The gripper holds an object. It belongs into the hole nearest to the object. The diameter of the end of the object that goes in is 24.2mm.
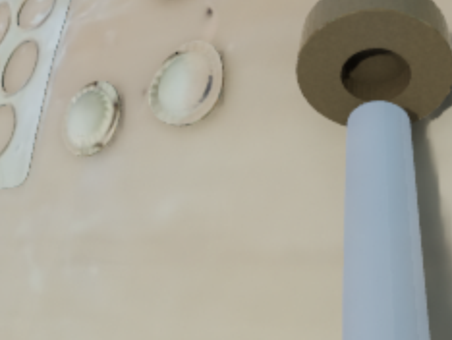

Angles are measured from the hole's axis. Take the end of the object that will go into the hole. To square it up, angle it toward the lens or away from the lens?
Toward the lens
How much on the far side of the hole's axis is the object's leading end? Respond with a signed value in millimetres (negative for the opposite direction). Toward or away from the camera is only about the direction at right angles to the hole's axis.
4.4
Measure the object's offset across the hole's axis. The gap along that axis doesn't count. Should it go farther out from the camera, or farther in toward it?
Farther in toward the camera, 4.4 mm.
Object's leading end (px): (378, 124)
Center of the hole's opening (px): (375, 76)
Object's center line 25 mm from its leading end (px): (379, 172)
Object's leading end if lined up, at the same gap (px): (376, 116)
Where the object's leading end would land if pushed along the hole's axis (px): (377, 84)
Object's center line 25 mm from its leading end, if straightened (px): (380, 175)
